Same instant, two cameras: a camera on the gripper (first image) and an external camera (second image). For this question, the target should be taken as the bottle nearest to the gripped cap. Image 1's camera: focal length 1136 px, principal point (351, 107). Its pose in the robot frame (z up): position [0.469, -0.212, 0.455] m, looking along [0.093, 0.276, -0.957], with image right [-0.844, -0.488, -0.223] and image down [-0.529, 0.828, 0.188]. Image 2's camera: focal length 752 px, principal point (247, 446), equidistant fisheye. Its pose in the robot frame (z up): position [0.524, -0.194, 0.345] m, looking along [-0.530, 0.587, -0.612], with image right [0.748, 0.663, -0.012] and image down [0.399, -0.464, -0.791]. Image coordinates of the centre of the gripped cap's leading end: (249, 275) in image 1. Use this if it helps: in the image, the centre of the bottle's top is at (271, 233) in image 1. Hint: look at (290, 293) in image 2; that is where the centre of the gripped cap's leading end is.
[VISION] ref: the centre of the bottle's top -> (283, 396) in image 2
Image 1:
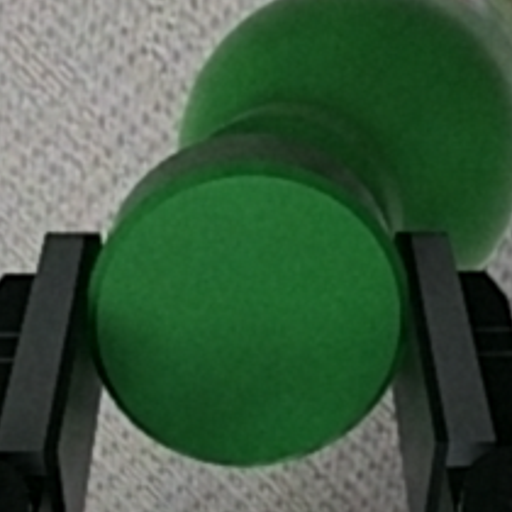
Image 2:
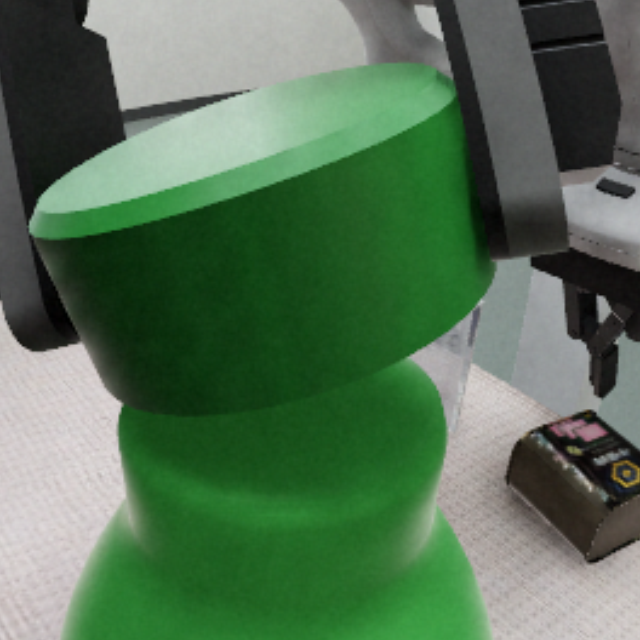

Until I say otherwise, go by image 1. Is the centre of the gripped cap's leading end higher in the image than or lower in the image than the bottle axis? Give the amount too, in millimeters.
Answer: lower, 3.0 mm
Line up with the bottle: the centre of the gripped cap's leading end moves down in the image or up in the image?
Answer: up
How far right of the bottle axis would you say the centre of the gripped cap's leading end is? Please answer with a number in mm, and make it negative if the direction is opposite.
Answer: -0.1
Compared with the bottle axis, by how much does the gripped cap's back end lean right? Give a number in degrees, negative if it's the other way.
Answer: 18
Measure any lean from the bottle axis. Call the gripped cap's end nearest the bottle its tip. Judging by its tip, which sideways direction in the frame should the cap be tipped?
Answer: Right
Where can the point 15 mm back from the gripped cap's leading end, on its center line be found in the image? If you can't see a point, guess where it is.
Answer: (250, 315)
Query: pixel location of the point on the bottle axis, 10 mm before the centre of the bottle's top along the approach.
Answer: (249, 254)
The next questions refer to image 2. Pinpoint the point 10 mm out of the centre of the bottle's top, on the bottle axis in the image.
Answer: (284, 307)
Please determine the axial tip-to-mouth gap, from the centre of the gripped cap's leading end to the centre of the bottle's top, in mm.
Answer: 10.1 mm
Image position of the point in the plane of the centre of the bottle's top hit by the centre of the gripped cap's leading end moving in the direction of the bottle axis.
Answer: (288, 380)
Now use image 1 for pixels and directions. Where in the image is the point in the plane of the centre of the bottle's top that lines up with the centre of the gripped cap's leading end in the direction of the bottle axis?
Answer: (270, 252)
